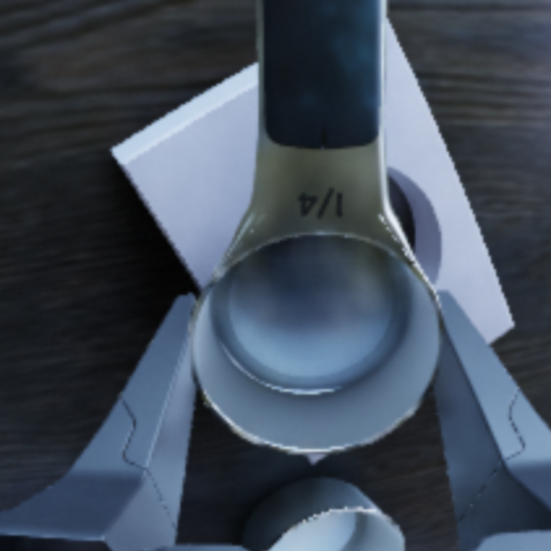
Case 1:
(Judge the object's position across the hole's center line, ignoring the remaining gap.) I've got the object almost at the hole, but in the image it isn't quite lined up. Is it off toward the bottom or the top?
bottom

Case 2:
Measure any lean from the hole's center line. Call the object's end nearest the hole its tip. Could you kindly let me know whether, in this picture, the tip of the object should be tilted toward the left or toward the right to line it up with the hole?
The tip should be tilted toward the left.

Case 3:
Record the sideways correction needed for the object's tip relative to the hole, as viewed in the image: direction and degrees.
Left, 16.0°

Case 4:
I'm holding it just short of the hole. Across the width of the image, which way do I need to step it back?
To the right.

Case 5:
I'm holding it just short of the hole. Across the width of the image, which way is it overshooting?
To the left.

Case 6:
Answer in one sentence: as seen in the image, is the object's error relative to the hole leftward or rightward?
Its error is leftward.

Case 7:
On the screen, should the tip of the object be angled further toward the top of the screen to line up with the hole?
No
